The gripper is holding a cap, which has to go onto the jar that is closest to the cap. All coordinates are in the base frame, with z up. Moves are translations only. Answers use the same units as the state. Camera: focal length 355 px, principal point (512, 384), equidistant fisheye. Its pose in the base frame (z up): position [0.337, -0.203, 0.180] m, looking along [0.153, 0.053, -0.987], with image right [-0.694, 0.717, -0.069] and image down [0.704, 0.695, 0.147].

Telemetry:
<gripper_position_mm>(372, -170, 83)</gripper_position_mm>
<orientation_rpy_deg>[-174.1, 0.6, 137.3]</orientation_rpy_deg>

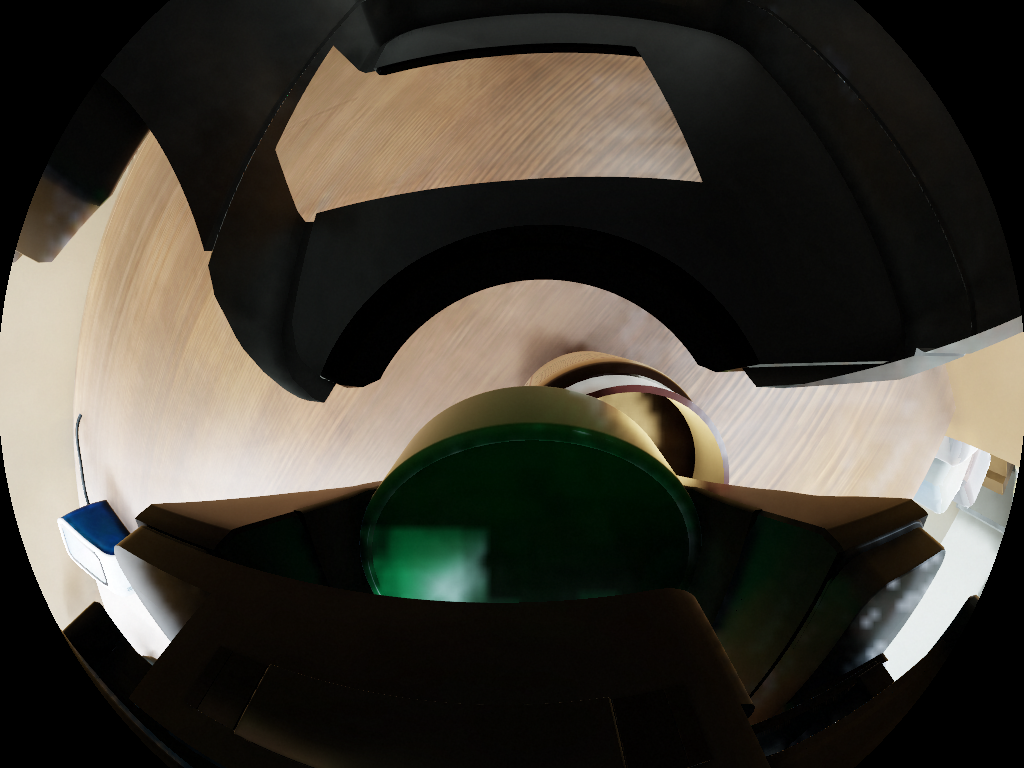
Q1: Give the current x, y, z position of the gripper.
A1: (372, -170, 83)
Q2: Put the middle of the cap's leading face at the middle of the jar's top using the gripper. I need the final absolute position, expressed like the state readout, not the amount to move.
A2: (354, -155, 77)
